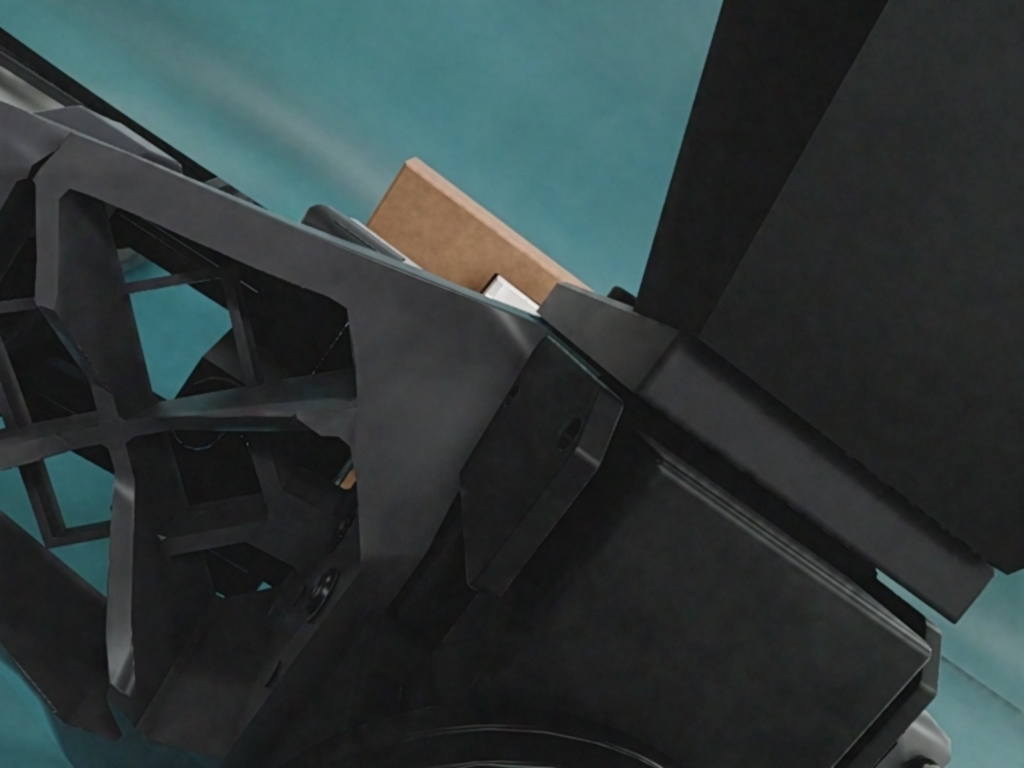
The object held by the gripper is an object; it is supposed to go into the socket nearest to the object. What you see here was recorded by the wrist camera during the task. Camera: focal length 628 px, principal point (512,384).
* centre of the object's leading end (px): (494,331)
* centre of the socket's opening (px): (494,333)
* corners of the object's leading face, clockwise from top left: (496,273), (551,315), (493,384), (439,346)
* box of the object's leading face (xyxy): [439, 273, 551, 384]
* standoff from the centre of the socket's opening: 6.0 mm
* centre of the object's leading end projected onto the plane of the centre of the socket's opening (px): (496,324)
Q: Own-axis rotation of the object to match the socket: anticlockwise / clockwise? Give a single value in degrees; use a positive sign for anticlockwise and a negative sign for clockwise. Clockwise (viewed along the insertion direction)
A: 1.5
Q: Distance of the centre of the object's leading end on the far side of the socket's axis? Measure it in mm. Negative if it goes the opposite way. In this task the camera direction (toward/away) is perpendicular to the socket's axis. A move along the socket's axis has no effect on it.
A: -3.0
